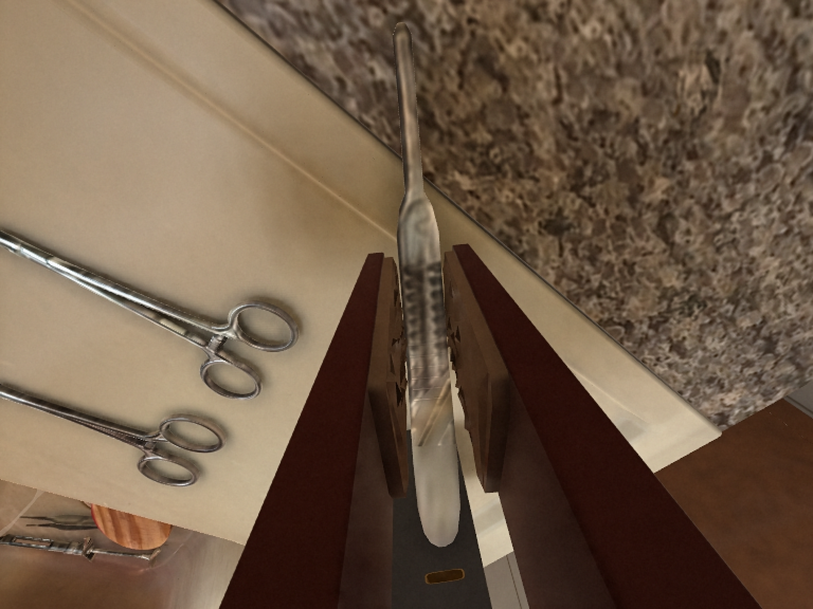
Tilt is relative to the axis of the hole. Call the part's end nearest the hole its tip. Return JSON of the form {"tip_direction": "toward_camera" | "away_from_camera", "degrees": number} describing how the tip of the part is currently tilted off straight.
{"tip_direction": "toward_camera", "degrees": 9}
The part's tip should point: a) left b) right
b
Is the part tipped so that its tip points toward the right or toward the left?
Its tip points toward the left.
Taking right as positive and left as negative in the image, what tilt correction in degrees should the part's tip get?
10°
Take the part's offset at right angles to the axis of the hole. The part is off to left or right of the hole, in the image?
Right
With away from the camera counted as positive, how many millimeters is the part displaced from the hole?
-2.9 mm
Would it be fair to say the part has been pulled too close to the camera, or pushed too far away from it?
pulled
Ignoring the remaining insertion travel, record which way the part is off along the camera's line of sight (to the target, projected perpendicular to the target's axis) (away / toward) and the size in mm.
Toward, 2.9 mm
